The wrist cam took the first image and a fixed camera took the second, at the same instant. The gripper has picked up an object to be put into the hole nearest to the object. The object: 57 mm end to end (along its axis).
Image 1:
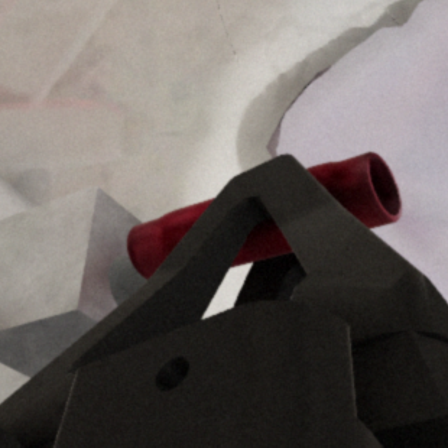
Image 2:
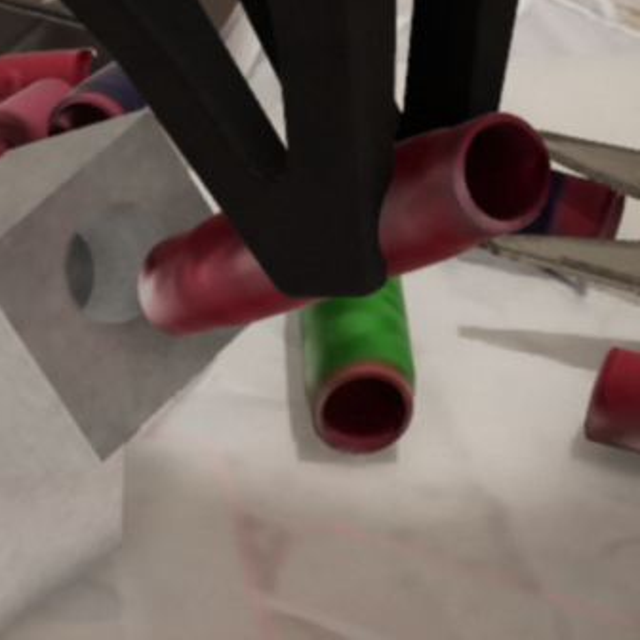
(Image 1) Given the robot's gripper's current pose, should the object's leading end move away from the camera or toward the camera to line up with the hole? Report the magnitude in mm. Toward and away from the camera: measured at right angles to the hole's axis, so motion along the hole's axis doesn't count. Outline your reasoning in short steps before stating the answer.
Image 1: leading end at (148, 253), hole at (133, 288)
Image 2: leading end at (182, 285), hole at (118, 261)
Let g be the gap along the axis, d the offset away from image 1's camera, and s the offset downward in image 1
s ≈ -6.6 mm
In image 1 it looks 5.2 mm out along the axis: 0.82 g + 0.57 d + 0.01 s = 5.2
In image 2 it looks 4.6 mm across the axis (down is positive): 0.87 d - 0.49 s = 4.6
Solving: g = 5.3 mm, d = 1.6 mm
Final answer: toward, 1.6 mm
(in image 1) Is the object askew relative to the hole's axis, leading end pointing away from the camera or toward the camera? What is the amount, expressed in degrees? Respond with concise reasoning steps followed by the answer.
If it were straight, the object would be seen about 57° from end-on
It's seen about 51° from end-on
Its tail end leans 57 - 51 = 6° toward the camera, so its leading end points away from the camera
Final answer: away, 6°
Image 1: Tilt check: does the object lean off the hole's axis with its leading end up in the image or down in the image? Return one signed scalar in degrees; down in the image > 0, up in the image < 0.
-1
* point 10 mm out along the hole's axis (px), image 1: (169, 278)
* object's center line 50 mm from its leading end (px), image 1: (349, 196)
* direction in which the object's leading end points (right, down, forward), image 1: [-0.80, 0.28, 0.53]
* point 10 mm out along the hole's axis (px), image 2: (165, 251)
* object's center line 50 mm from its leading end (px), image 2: (458, 187)
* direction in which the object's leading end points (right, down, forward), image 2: [-0.55, 0.21, 0.81]
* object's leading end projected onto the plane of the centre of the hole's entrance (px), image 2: (157, 290)
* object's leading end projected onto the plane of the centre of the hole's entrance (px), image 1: (129, 259)
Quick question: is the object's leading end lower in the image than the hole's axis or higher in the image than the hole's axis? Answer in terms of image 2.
lower
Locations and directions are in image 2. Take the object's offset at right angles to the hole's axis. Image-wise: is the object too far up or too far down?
Too far down
